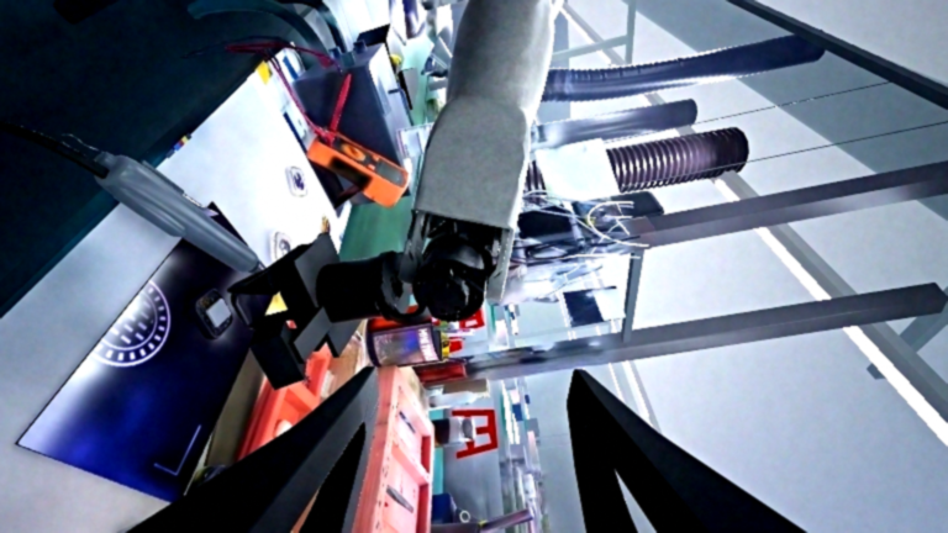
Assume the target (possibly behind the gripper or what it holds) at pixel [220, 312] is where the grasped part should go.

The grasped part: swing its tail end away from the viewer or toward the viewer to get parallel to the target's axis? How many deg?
4° toward

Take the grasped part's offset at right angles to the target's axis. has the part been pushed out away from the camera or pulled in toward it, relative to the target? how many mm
pushed out away from the camera, 3.0 mm

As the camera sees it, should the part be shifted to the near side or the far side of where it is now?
the near side

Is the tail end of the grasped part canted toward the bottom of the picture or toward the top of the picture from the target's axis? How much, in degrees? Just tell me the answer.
2° up

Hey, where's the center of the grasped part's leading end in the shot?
x=246, y=306

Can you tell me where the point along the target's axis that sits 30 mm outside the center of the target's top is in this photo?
x=247, y=307

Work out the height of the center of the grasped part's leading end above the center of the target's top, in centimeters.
2.65

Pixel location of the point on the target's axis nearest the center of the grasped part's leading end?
x=244, y=307

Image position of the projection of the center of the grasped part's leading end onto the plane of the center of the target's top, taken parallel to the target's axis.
x=222, y=310
